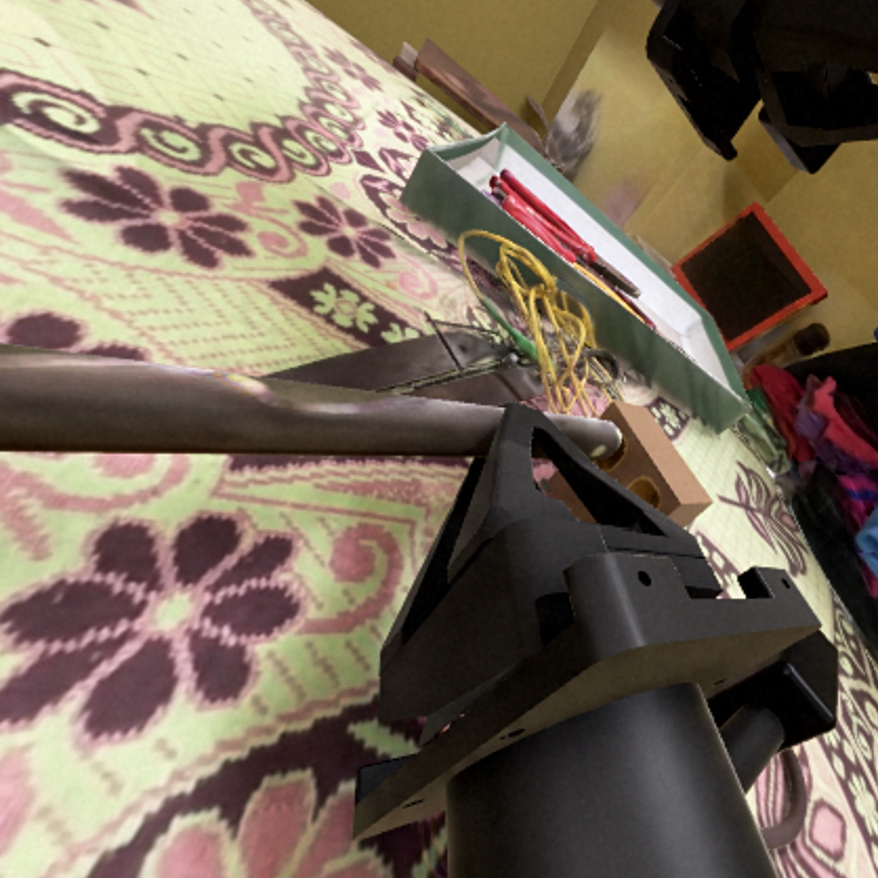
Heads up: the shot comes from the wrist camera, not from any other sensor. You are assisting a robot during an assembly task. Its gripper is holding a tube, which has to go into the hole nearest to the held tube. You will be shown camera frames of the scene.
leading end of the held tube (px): (607, 440)
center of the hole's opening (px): (609, 449)
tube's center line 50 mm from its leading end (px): (528, 435)
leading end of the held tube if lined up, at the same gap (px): (606, 449)
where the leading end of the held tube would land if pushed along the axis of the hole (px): (610, 441)

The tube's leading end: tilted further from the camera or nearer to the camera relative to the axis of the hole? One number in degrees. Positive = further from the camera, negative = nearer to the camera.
5

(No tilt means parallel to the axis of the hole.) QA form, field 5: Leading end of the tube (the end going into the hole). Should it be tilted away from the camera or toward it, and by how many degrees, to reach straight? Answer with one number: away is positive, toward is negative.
-5°
